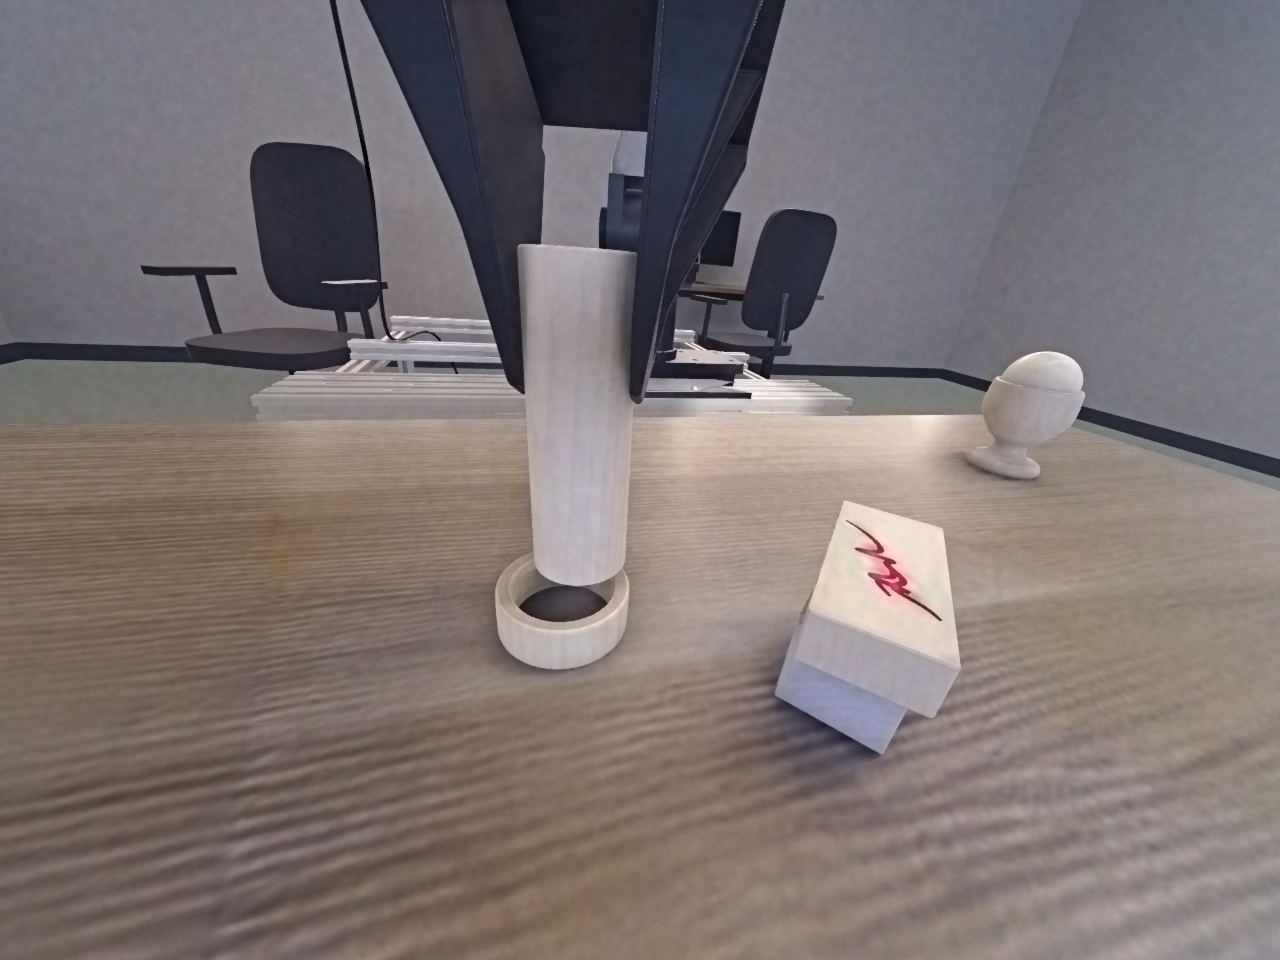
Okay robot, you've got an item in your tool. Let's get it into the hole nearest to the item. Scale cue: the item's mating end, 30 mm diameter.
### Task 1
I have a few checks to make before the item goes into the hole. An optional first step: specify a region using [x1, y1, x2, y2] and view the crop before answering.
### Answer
[300, 180, 810, 690]
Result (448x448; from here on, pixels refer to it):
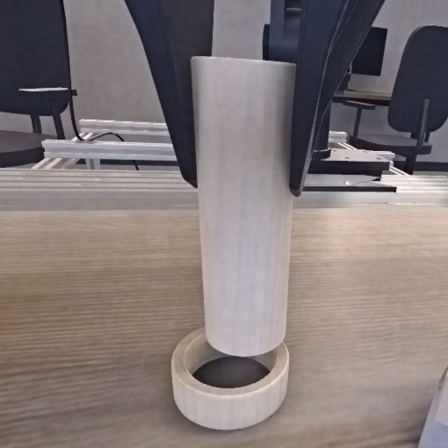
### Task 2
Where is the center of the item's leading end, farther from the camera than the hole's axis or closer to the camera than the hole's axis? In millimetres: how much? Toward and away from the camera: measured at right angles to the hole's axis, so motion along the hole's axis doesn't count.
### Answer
farther, 8 mm
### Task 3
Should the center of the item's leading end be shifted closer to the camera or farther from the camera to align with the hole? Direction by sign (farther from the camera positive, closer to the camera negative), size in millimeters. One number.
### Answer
-8
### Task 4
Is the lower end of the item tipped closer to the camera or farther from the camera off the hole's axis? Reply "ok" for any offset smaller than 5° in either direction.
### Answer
ok
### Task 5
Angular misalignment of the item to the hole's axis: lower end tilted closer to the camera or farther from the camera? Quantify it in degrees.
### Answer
closer, 1°
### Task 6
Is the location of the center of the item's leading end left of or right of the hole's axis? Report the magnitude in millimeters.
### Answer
right, 5 mm
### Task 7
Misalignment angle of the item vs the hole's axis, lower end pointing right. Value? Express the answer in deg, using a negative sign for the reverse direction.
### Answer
1
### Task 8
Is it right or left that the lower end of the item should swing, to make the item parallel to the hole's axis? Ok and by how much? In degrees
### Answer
left, 1°
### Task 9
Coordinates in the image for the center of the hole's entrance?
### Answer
[231, 353]
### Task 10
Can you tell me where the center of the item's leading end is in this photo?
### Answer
[246, 330]
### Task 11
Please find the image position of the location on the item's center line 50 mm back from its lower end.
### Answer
[246, 203]
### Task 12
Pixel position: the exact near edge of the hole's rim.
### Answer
[230, 387]
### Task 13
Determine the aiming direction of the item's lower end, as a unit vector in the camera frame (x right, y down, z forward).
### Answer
[-0.06, 0.90, 0.43]
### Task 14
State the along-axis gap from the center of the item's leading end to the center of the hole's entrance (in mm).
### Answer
4 mm
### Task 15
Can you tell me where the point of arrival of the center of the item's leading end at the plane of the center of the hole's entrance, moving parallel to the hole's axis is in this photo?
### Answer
[245, 340]
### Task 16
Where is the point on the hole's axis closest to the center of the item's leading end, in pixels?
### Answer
[232, 344]
